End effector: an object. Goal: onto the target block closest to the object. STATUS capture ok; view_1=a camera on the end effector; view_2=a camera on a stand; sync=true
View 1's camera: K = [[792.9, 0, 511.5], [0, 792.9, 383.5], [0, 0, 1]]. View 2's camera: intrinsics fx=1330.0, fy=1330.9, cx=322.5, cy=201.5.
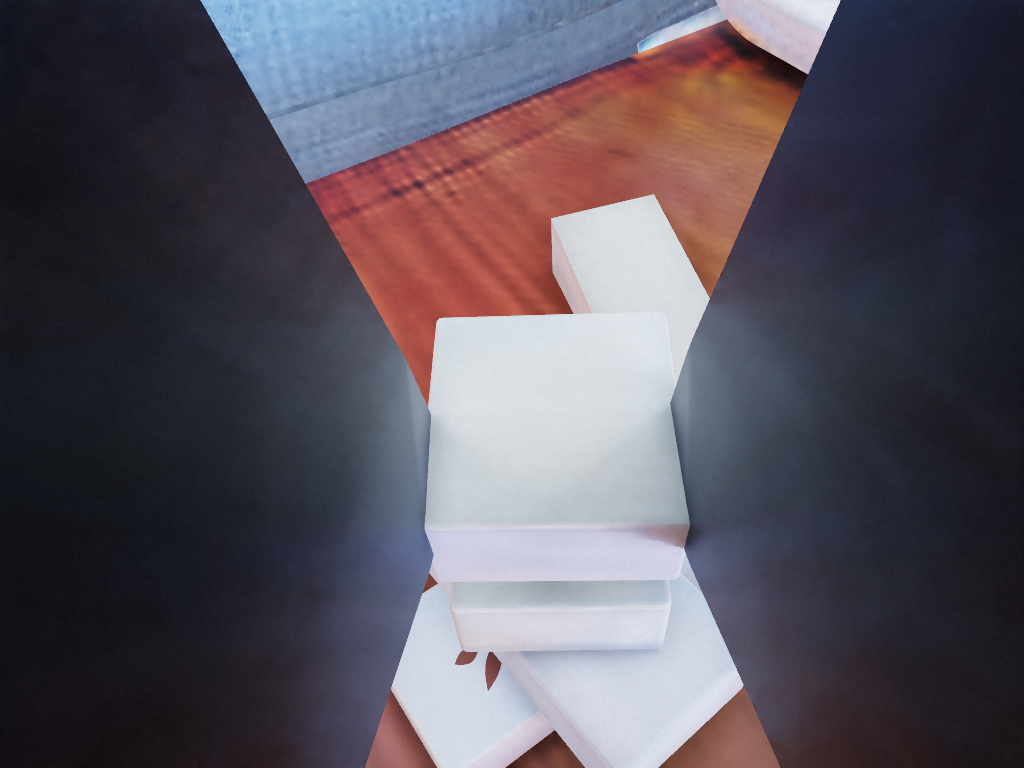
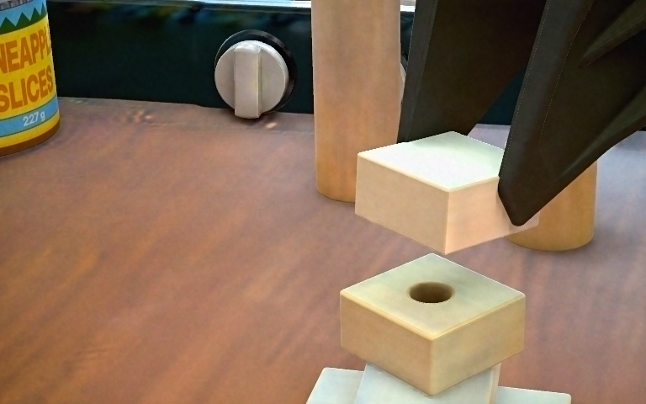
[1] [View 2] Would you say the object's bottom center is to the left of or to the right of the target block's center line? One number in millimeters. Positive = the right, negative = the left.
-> 2.9
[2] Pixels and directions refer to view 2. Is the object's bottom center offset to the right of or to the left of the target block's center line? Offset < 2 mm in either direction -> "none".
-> right
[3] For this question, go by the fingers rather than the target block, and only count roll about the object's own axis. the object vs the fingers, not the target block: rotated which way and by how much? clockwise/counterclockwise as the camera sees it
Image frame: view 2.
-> clockwise, 2°
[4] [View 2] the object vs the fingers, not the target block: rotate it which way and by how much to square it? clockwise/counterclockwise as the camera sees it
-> counterclockwise, 2°
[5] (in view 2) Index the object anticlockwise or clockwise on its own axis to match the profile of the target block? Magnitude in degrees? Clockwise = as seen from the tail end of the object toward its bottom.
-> anticlockwise, 1°
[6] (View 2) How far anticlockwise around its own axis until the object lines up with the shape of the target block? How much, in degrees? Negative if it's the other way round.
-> 1
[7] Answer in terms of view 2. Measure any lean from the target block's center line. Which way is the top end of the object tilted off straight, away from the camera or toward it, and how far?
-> Away from the camera, 3 degrees
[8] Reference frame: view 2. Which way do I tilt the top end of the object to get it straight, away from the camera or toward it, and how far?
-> Toward the camera, 3 degrees
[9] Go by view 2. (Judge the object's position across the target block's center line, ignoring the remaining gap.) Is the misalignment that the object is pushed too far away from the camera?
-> Yes
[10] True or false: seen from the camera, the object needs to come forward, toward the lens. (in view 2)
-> True
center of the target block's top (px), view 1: [556, 514]
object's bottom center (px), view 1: [554, 473]
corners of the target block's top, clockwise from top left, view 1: [457, 436], [649, 429], [674, 607], [448, 613]
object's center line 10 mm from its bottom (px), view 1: [552, 431]
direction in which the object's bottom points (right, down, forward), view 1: [0.06, 0.59, 0.80]
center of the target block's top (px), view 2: [432, 292]
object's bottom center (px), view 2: [446, 220]
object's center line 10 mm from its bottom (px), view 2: [449, 178]
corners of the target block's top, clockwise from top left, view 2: [336, 290], [431, 250], [529, 293], [433, 339]
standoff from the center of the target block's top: 16.5 mm
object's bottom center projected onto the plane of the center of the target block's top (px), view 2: [445, 286]
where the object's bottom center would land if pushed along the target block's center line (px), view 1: [556, 537]
